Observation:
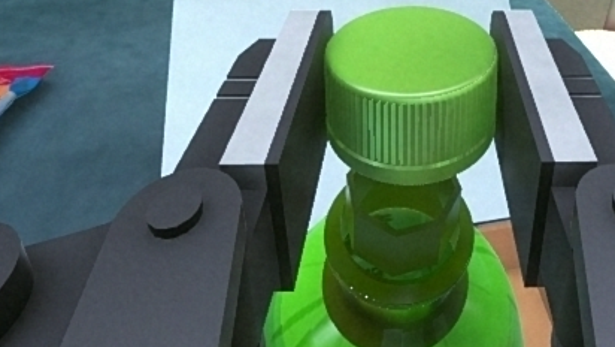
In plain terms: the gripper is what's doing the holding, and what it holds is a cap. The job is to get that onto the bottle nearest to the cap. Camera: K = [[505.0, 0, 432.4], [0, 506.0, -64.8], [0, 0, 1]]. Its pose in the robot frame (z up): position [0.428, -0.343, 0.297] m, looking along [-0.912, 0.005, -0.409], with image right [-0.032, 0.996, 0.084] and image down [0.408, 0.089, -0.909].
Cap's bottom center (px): [411, 119]
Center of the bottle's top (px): [404, 181]
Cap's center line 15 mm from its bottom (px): [411, 47]
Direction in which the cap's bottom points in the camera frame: [-0.01, 0.94, 0.34]
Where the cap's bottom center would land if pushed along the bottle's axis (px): [403, 210]
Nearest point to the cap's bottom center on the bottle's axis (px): [411, 92]

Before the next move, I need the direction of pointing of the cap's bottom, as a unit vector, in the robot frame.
[0.08, 0.07, -0.99]

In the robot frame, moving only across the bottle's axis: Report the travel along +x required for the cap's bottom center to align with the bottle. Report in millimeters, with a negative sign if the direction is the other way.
-6.8

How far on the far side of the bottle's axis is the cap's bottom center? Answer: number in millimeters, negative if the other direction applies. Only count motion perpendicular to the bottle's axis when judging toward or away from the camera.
-6.8

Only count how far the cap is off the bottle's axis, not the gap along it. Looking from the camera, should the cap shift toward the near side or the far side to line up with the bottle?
Far side

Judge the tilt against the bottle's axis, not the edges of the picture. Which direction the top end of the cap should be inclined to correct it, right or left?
It should be inclined to the right.

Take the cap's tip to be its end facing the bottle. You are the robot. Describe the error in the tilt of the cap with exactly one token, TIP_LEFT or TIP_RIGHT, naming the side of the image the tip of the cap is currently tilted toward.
TIP_RIGHT

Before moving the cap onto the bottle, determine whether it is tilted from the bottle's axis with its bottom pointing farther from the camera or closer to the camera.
Closer

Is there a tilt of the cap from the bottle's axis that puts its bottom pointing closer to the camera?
Yes

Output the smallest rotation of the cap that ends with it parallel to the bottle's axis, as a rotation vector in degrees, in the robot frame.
[-4, 5, 0]
